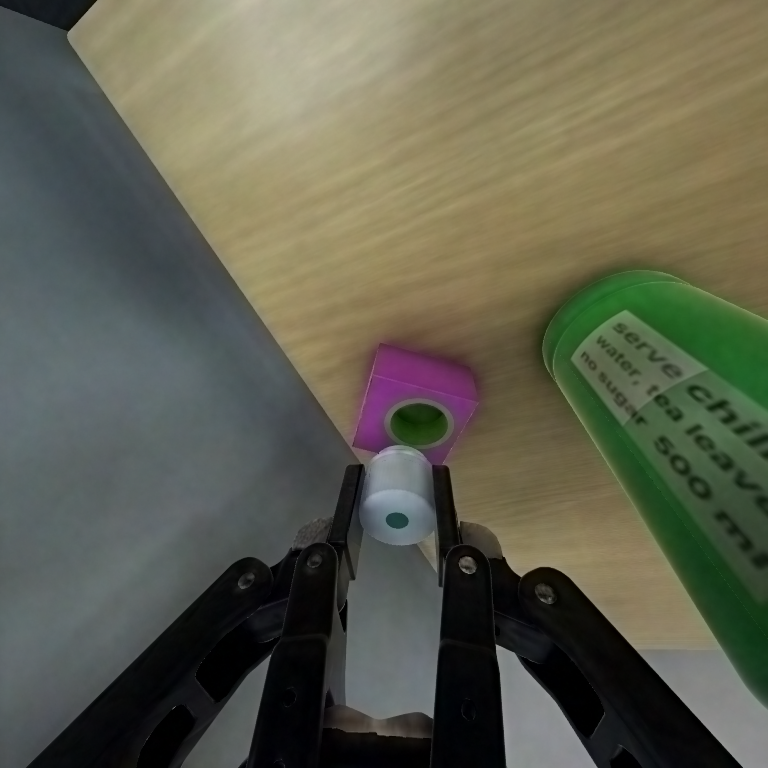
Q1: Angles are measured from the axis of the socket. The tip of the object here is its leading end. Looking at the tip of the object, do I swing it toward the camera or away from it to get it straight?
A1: Toward
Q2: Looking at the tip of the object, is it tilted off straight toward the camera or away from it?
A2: Away
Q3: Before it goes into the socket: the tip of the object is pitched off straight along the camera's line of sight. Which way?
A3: Away from the lens
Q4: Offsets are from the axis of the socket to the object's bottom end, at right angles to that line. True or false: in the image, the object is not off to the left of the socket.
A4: False
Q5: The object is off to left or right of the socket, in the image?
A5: Left
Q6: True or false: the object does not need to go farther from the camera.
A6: False
